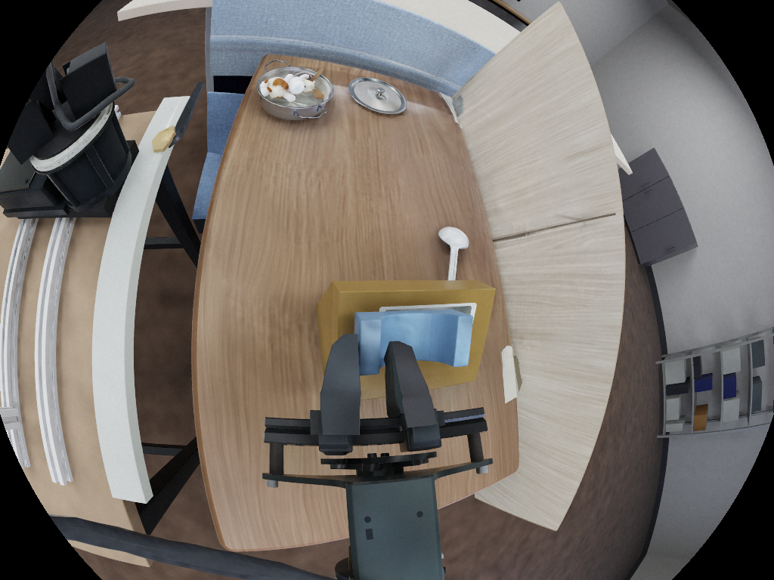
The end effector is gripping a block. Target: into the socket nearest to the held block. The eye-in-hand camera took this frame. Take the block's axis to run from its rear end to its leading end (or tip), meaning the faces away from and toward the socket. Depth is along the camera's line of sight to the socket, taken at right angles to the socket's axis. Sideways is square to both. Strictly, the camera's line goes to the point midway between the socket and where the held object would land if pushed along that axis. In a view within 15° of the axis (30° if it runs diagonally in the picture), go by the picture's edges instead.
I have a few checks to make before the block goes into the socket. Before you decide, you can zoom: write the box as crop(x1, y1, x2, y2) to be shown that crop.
crop(230, 180, 530, 480)
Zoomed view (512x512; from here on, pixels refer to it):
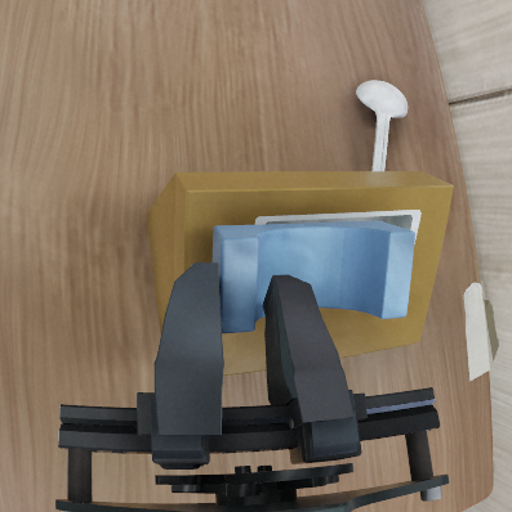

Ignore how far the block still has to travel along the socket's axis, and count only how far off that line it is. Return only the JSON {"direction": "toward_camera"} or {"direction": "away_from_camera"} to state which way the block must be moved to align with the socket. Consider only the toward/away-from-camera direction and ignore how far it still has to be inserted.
{"direction": "away_from_camera"}

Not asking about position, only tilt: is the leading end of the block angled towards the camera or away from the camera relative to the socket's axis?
away

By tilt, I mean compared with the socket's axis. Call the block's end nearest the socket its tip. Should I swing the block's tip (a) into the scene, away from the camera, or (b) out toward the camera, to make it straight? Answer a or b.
b

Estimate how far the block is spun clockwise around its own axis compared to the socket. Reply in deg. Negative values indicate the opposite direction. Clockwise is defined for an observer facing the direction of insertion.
-1
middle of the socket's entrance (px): [338, 257]
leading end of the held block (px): [297, 262]
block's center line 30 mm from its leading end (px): [323, 285]
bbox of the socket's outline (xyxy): [256, 214, 413, 303]
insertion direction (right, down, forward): [-0.32, -0.28, 0.90]
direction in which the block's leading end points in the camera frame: [-0.21, -0.09, 0.97]

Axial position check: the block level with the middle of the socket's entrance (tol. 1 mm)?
no
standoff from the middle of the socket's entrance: 12 mm
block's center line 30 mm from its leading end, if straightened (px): [333, 302]
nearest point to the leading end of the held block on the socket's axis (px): [353, 270]
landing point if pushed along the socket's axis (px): [285, 248]
